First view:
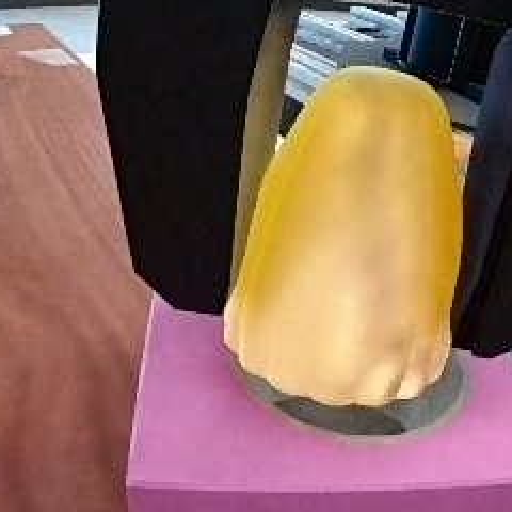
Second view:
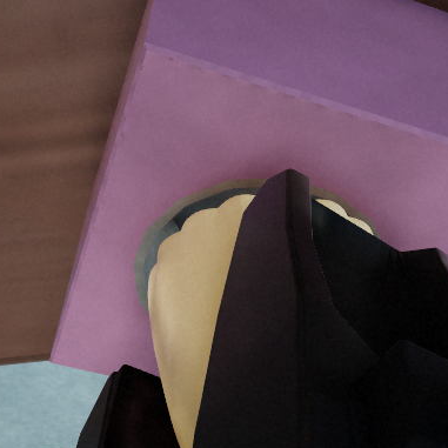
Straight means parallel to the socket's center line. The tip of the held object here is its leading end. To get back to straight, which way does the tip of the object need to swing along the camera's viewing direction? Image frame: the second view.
Away from the camera
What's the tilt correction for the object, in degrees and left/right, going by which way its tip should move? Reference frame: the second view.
4° right
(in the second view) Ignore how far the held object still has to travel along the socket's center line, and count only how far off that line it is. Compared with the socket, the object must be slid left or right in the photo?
Left
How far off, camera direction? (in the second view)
2.8 mm too close to the camera.
